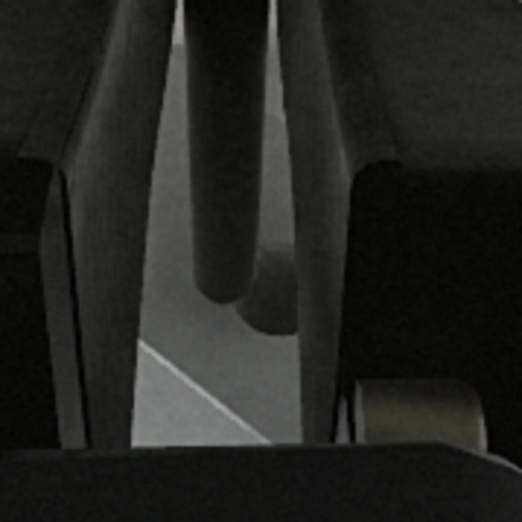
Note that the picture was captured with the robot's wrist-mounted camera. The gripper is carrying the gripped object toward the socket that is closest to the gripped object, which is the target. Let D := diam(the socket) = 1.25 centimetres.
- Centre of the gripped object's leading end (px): [224, 290]
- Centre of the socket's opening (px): [279, 287]
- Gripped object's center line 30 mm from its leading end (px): [225, 116]
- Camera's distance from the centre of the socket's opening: 15.7 cm
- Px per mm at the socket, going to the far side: 7.5
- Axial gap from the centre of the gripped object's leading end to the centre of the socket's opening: 2 mm
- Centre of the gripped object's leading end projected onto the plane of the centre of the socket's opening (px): [224, 300]
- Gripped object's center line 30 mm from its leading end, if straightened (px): [225, 116]
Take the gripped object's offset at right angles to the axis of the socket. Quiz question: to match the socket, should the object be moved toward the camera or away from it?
Away from it
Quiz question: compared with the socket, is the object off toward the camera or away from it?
Toward it
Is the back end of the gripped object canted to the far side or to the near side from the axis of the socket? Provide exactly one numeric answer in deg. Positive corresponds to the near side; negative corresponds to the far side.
0
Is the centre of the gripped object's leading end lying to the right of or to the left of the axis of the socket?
Left
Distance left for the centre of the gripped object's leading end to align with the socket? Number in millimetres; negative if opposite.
-7
